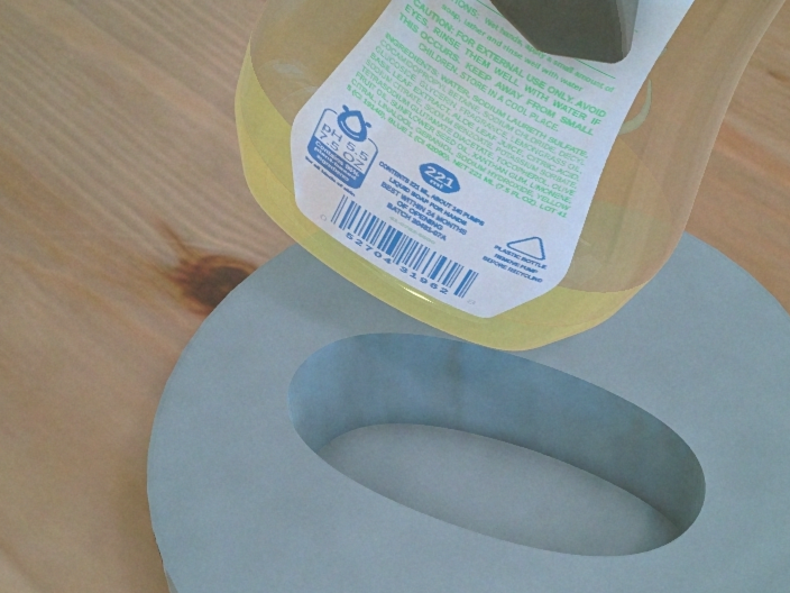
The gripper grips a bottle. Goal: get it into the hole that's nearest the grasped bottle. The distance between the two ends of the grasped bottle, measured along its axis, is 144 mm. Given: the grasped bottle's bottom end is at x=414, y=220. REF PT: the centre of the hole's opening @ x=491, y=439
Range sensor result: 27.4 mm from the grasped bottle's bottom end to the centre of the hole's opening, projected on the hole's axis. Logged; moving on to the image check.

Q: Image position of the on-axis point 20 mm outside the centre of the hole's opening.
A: x=487, y=368
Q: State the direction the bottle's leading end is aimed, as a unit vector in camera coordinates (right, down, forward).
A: [-0.27, 0.43, 0.86]
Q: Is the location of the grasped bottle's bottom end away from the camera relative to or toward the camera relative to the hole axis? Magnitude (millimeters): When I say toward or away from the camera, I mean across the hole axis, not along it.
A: away, 28.3 mm
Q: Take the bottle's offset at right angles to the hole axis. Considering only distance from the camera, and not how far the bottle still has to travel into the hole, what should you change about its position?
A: Move it closer to the camera
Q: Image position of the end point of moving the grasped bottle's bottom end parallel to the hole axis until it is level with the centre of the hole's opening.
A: x=423, y=320
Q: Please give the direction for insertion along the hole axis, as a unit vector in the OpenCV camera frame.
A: [0.06, 0.64, 0.77]
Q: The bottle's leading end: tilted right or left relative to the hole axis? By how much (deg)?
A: left, 19°
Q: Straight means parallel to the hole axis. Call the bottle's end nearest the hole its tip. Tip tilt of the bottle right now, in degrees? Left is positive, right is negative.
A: +19°
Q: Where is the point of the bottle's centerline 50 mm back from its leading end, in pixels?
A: x=504, y=68
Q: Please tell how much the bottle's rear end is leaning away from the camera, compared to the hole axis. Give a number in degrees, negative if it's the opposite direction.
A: -15
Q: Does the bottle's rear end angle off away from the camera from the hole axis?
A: no
